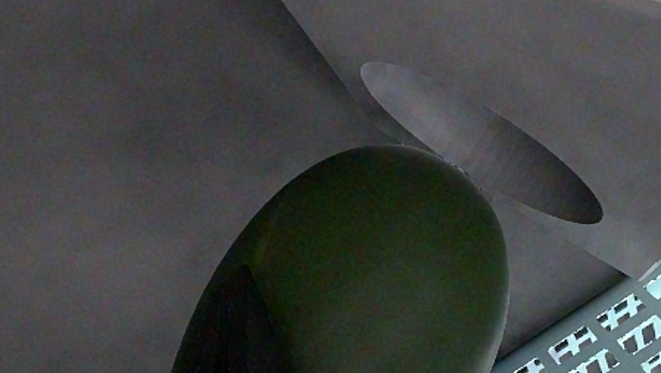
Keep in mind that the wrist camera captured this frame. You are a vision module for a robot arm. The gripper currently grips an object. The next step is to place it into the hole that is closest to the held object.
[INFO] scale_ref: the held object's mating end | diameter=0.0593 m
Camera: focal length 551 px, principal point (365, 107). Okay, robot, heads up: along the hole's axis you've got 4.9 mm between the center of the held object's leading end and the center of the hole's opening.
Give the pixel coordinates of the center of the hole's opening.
(471, 145)
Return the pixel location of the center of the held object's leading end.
(451, 164)
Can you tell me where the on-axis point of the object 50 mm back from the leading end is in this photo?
(333, 342)
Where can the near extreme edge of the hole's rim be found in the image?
(494, 112)
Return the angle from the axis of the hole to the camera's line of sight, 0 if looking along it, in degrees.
77°
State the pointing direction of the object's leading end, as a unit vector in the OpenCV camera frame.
[0.56, -0.82, 0.09]
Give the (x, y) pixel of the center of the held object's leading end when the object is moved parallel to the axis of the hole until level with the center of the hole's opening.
(462, 148)
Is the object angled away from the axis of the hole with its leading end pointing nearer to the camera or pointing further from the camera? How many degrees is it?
nearer, 5°
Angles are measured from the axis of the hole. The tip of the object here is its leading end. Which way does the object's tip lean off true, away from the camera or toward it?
Toward
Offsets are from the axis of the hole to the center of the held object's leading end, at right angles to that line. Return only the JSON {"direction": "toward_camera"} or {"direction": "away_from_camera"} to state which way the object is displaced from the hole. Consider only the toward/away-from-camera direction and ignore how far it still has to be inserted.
{"direction": "away_from_camera"}
